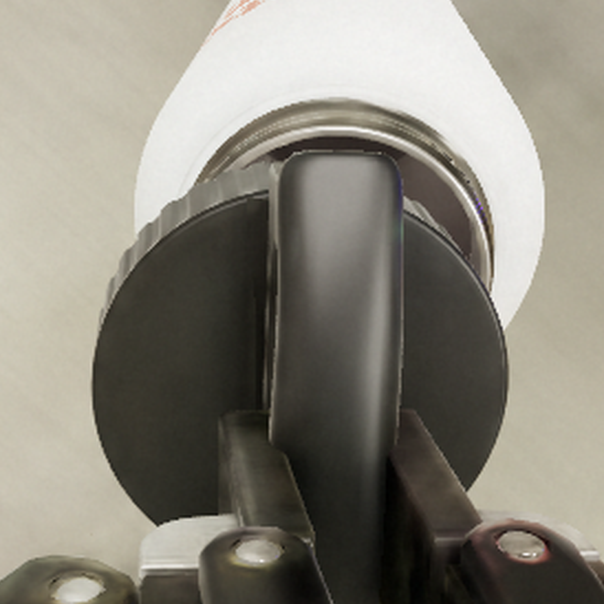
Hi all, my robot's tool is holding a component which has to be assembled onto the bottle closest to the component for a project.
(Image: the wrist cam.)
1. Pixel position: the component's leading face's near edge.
(297, 158)
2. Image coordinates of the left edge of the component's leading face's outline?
(96, 343)
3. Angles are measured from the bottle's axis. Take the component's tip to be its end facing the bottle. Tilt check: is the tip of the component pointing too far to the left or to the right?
left
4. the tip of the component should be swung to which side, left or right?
right
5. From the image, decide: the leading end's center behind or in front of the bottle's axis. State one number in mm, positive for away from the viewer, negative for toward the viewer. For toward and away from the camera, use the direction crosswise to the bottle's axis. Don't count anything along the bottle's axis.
+6.1
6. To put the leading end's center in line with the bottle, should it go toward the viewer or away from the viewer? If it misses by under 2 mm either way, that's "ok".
Toward
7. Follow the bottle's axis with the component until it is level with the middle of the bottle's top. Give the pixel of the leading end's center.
(293, 303)
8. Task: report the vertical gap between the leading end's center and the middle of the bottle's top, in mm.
21.8
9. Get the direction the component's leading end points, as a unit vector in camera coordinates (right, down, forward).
[-0.01, -0.27, 0.96]
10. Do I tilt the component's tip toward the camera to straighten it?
Yes.
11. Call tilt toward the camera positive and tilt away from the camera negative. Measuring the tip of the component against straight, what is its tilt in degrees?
-3.3°
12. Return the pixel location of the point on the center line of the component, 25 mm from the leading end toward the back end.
(303, 403)
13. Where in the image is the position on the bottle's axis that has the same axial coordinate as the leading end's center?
(333, 319)
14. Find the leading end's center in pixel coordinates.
(288, 347)
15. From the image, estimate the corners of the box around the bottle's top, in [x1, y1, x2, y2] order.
[180, 125, 489, 414]
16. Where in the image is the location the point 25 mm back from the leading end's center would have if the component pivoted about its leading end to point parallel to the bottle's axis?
(282, 410)
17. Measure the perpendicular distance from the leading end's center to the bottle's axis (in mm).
9.6
